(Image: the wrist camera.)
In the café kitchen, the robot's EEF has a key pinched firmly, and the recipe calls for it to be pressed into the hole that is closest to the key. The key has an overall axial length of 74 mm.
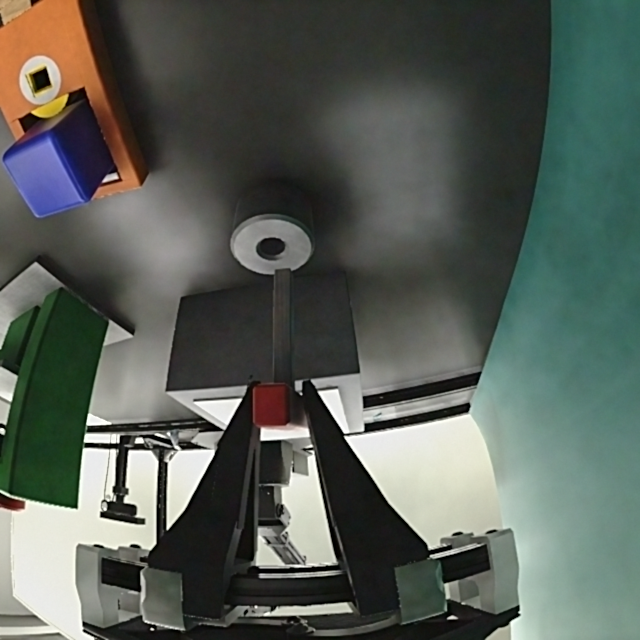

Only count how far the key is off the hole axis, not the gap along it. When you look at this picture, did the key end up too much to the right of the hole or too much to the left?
right
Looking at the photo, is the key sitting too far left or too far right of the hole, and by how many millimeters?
Too far right, 6 mm
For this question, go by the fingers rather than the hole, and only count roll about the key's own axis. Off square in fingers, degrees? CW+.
-11°
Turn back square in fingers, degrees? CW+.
+11°
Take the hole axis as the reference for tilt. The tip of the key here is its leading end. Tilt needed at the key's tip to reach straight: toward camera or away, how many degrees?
Away, 11°
